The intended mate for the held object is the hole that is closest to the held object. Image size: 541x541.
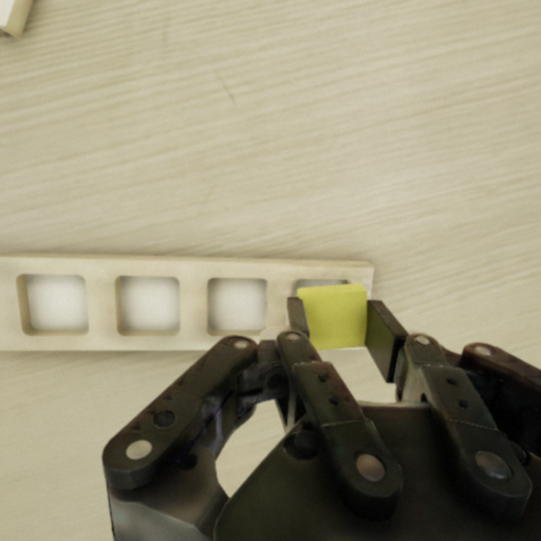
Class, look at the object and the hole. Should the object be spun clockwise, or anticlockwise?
clockwise
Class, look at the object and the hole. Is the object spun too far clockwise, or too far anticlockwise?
anticlockwise
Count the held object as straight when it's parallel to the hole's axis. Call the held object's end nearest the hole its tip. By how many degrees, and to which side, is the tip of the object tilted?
4.3° to the right
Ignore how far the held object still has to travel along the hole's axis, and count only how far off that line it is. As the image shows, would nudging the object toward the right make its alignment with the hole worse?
No
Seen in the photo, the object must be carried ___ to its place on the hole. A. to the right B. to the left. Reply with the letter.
A
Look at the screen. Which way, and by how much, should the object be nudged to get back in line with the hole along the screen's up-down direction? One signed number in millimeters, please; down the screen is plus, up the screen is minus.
+9.0 mm
